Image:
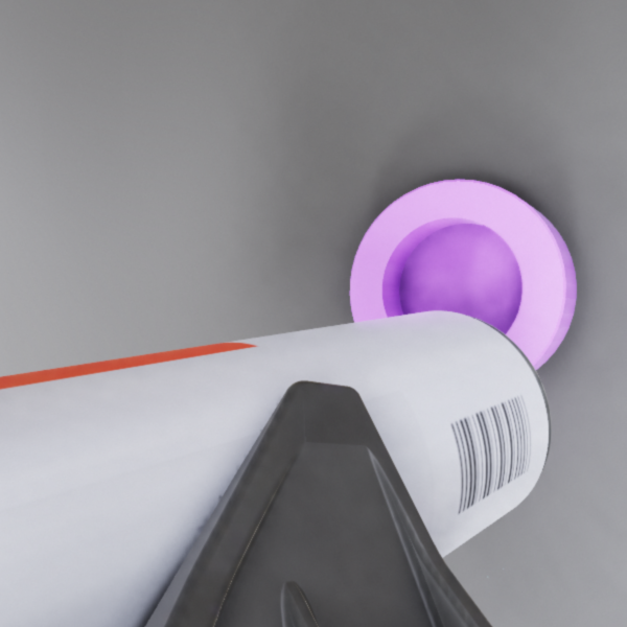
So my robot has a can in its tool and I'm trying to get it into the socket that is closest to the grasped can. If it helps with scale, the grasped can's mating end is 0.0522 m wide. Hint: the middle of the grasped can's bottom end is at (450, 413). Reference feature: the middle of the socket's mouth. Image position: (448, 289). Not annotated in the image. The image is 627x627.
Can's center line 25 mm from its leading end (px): (393, 435)
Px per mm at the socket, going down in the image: 2.7
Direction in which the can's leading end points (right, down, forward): [0.68, -0.08, 0.73]
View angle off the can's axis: 32°
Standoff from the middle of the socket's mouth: 81.1 mm
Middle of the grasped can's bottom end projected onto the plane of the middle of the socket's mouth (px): (518, 382)
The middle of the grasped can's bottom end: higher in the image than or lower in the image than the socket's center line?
Lower
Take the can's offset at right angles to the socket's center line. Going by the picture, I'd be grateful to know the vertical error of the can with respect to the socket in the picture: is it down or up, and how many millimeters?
Down, 33.8 mm
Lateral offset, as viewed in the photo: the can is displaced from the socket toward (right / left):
Right
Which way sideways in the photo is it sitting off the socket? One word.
right
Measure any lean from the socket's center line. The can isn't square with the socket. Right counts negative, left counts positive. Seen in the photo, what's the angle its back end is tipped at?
13°
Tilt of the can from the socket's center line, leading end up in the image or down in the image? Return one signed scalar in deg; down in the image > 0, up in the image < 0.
-4
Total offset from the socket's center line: 42.3 mm
